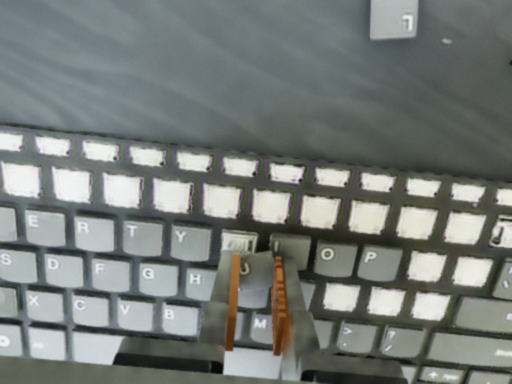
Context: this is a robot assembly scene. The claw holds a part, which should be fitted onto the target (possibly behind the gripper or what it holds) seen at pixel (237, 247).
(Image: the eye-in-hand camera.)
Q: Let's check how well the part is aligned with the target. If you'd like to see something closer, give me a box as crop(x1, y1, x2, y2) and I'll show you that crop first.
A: crop(200, 210, 340, 350)
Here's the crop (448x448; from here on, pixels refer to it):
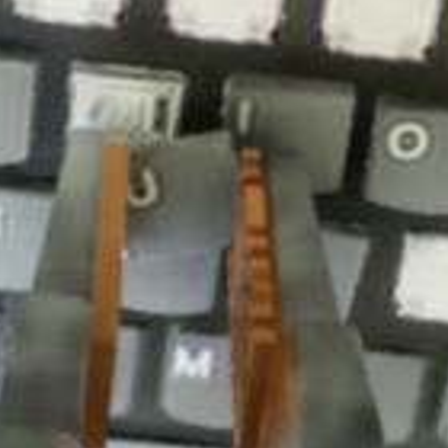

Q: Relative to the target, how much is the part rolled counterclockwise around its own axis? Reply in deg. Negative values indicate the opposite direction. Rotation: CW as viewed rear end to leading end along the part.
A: 17.8

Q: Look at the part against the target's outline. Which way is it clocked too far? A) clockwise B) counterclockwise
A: B

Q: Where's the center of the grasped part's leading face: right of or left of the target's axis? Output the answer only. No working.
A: Right

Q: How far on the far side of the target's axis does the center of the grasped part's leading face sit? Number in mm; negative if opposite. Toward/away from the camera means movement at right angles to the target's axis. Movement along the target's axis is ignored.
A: 5

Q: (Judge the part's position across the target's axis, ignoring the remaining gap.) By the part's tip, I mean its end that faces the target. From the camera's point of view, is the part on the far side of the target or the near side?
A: The far side

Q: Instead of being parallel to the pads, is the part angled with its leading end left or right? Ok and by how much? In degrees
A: Can't tell exactly from this view: somewhere between 34.0° left and 9.0° right. A closer look or another angle would help.

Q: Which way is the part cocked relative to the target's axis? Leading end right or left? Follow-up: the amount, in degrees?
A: Left, 0.5°

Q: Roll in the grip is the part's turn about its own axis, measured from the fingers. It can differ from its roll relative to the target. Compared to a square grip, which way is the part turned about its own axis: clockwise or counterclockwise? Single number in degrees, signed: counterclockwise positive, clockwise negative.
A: 17.8

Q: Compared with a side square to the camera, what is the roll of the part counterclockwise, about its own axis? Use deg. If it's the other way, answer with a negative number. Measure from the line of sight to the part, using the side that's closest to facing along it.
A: 12.0

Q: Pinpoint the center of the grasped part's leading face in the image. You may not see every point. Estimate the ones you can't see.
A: (178, 193)

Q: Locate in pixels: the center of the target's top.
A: (121, 118)

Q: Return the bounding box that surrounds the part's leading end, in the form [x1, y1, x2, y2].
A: [102, 129, 253, 256]

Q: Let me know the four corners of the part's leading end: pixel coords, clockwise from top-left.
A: (102, 151), (229, 129), (253, 235), (130, 256)

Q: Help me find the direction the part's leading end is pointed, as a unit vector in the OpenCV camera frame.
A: [0.00, -0.41, 0.91]

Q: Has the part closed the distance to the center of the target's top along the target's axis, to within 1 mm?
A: No

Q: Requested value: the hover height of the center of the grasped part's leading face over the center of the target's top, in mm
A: 8 mm

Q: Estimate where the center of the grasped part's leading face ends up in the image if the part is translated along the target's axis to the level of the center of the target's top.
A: (179, 159)
